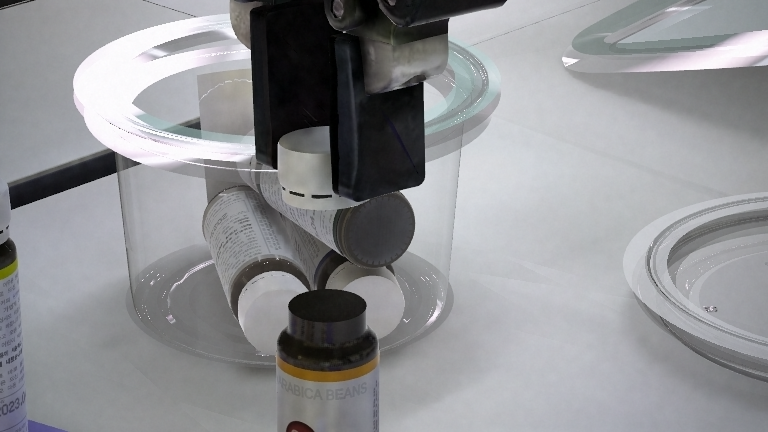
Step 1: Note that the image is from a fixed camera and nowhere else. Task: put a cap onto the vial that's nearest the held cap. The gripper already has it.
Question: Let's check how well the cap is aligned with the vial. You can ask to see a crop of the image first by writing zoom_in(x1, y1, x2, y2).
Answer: zoom_in(210, 160, 470, 420)
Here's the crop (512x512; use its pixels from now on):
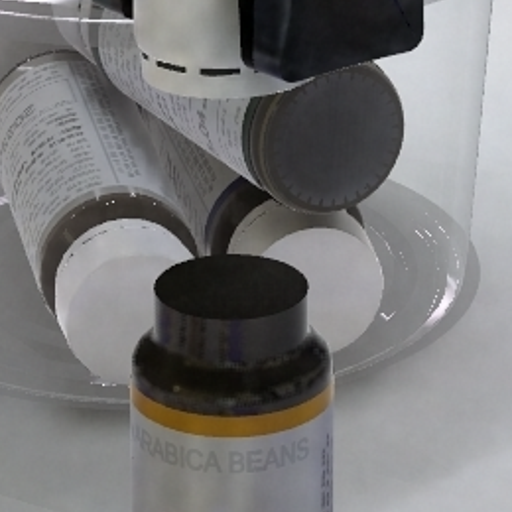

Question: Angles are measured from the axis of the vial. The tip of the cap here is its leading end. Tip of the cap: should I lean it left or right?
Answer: Left.

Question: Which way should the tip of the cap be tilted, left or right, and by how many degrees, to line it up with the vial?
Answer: Left, 2.2 degrees

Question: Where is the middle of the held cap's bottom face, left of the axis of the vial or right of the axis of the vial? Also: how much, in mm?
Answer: 0 mm

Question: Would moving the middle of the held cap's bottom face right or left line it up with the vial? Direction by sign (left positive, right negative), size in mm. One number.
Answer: 0

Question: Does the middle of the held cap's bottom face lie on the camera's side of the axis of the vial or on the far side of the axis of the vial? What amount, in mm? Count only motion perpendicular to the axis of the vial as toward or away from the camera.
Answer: 0 mm

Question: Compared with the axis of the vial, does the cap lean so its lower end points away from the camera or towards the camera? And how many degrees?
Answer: Towards, 4.0°

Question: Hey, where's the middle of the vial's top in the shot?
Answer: [231, 286]

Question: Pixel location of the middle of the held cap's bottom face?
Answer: [231, 70]

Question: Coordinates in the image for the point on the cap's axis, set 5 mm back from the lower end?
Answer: [229, 29]

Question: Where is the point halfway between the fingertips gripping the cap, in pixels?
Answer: [258, 32]

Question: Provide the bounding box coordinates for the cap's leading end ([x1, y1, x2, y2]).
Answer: [142, 42, 320, 99]

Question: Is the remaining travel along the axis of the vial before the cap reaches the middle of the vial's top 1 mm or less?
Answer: No

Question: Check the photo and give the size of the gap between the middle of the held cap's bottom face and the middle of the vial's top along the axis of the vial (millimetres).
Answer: 28 mm

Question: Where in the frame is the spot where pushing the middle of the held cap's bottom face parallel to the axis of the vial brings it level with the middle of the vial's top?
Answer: [231, 287]
